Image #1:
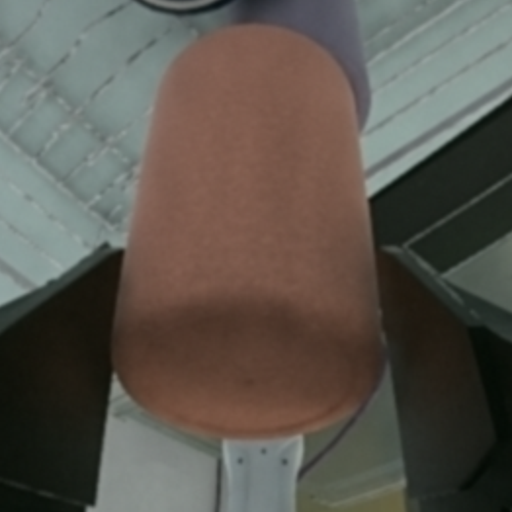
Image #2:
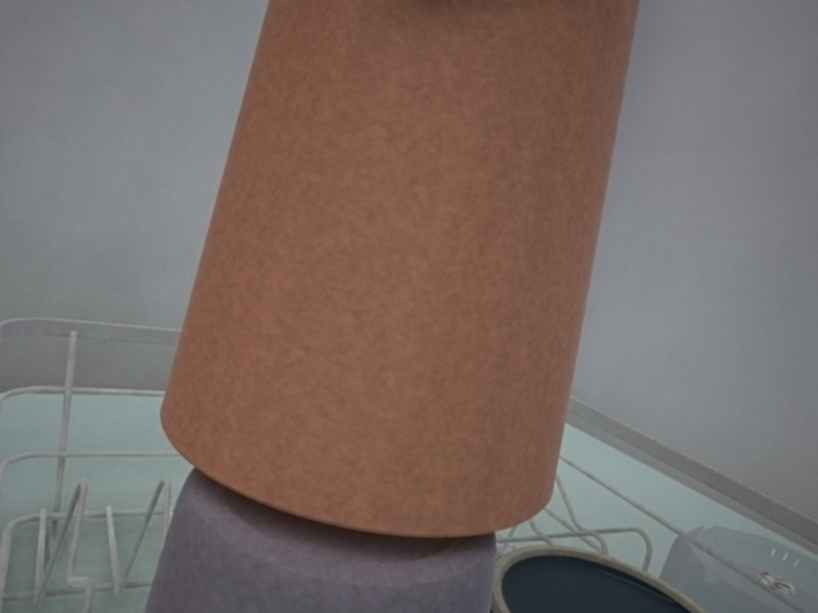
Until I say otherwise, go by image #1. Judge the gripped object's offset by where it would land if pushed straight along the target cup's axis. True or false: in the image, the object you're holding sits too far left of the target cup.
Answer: True
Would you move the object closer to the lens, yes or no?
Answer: Yes
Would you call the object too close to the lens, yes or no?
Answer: No
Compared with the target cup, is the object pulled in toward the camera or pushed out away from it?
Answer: Pushed out
